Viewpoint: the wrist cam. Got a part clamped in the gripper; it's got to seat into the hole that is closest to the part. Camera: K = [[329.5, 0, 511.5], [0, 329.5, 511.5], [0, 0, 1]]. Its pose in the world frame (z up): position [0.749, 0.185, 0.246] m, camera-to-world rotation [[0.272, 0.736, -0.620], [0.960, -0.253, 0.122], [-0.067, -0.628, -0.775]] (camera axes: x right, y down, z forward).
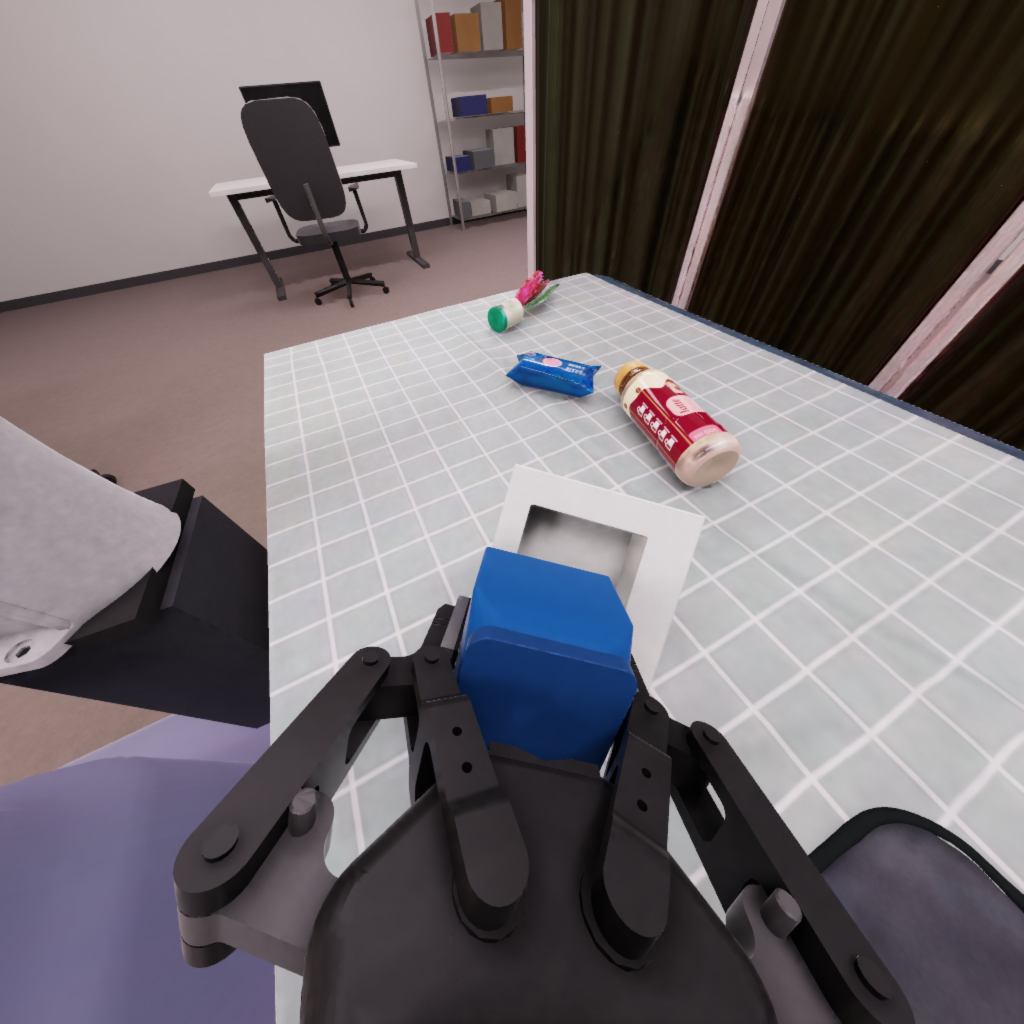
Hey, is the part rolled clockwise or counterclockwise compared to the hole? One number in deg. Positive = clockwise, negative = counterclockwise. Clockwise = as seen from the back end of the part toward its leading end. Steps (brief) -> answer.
Across its leading end, its midline runs from [472, 600] to [590, 628]
Matched to the hole, that would run from [473, 599] to [590, 629]
So it's rolled about 1° counterclockwise
Final answer: -1

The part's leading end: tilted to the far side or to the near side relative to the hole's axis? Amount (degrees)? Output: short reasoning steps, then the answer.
If it were straight, the part would be seen about 21° from end-on
It's seen about 34° from end-on
Its back end leans 34 - 21 = 13° to the far side, so its leading end points to the near side
Final answer: 13° to the near side

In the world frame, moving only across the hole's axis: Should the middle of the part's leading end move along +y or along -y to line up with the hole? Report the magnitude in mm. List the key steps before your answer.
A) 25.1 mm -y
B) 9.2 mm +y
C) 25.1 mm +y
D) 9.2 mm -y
Move right ≈ 25.5 mm, along [0.10, 0.99, 0.14]
Move to the far side ≈ -9.7 mm, along [0.75, 0.02, -0.66]
y: 25.5 × 0.99 + -9.7 × 0.02 = 25.1 mm
Final answer: C

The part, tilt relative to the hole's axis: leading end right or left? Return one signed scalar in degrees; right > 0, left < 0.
4

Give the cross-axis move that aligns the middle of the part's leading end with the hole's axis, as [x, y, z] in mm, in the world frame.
[-4.8, 24.9, 10.1]

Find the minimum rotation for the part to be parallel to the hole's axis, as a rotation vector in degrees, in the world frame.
[-4, -13, 1]

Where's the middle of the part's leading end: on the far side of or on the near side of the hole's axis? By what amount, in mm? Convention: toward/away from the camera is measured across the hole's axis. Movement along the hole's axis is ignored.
9.7 mm to the far side

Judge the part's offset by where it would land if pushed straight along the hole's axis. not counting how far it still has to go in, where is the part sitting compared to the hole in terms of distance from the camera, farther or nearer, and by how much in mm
farther, 9.7 mm

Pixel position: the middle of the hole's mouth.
[572, 577]

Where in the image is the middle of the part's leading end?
[531, 614]

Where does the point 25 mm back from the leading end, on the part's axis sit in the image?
[532, 648]

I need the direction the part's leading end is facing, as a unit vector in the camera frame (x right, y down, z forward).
[0.04, -0.30, 0.95]

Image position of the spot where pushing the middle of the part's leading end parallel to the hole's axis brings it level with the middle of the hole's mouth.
[531, 606]

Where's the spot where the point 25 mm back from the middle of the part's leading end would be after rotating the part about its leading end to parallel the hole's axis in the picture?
[533, 636]

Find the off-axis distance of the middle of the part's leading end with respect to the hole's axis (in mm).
27.3
